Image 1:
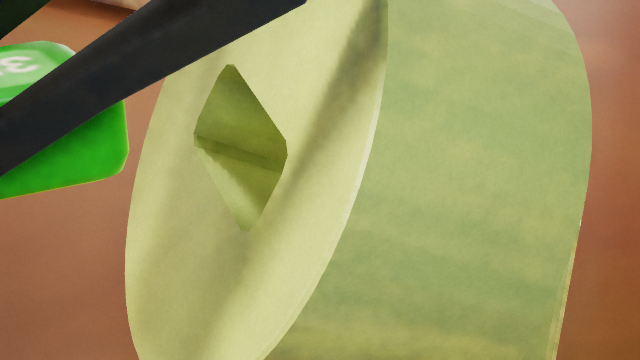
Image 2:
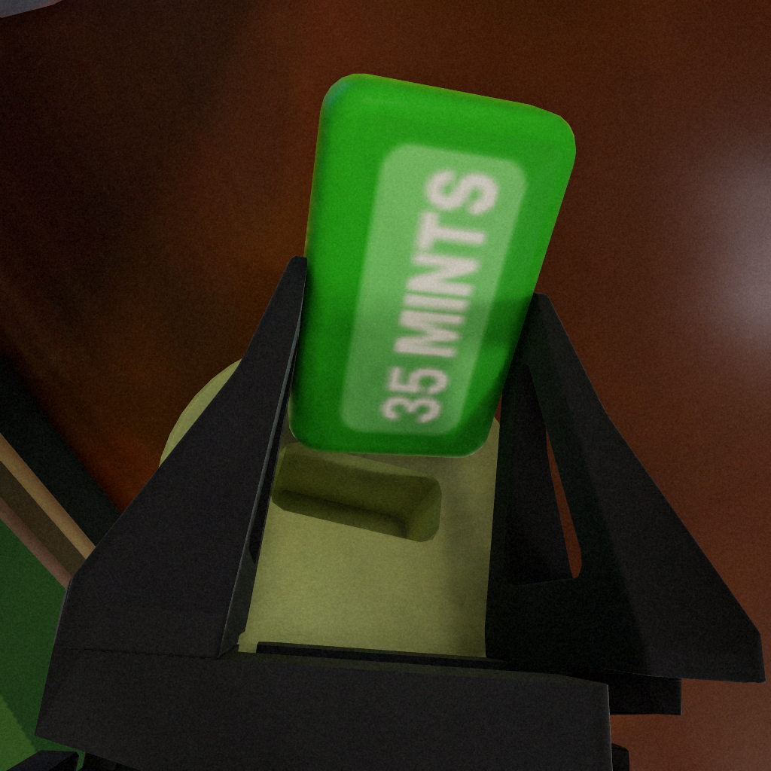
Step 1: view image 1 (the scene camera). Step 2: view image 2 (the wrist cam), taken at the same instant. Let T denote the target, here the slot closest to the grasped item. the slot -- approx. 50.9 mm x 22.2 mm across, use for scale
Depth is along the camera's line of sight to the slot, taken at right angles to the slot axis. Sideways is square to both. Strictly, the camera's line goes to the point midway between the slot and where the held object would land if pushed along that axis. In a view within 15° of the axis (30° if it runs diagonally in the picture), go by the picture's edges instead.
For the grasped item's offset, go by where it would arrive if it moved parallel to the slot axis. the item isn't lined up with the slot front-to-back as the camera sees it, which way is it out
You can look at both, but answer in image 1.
forward, toward the camera
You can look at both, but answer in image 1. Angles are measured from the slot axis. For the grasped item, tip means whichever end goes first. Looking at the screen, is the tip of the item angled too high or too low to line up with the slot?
Too high
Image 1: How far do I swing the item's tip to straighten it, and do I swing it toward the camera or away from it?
2°, away from the camera
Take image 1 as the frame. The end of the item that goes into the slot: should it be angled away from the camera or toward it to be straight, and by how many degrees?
Away from the camera, 2°
